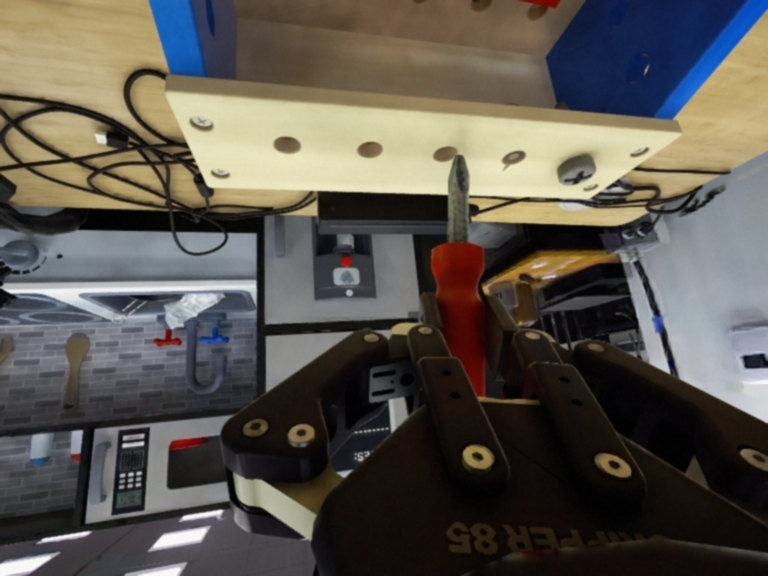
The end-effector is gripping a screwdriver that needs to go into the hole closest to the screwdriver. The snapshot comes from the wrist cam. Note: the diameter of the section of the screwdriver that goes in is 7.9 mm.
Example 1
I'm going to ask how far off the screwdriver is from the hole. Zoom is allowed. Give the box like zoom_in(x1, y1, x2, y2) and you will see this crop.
zoom_in(400, 110, 500, 210)
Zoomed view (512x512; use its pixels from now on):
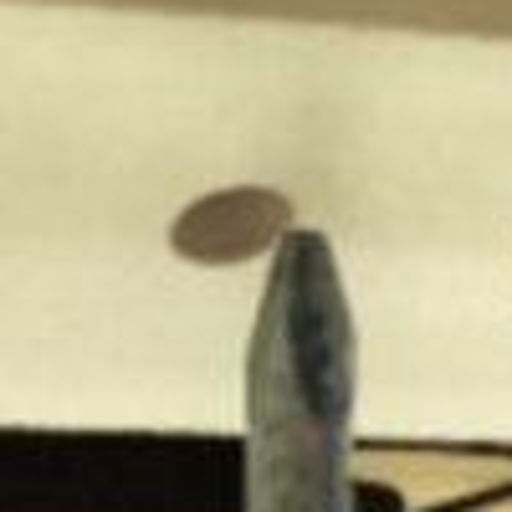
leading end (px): (303, 238)
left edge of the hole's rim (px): (173, 241)
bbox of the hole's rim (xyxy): [173, 189, 292, 263]
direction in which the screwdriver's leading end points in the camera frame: [0.07, -0.97, 0.25]
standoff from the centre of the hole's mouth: 4 mm
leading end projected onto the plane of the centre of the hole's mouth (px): (297, 203)
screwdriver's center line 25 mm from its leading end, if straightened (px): (339, 461)
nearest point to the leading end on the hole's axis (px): (237, 262)
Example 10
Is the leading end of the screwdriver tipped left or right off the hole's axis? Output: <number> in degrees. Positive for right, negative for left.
9
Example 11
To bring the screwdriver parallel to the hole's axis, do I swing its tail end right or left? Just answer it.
right
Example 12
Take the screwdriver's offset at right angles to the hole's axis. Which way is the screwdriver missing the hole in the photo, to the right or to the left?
It's missing it to the right.
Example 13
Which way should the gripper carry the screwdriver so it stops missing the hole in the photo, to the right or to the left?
It should carry it to the left.
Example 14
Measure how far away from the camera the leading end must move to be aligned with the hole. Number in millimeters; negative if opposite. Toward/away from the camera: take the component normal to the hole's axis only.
2
